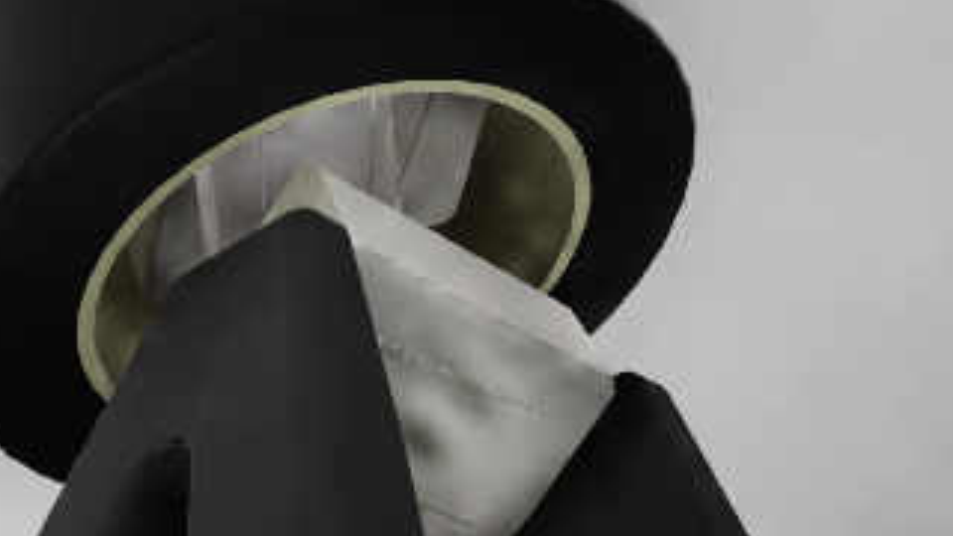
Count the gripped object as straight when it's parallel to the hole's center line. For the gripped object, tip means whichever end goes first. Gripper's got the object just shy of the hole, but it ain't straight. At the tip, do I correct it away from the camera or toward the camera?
Toward
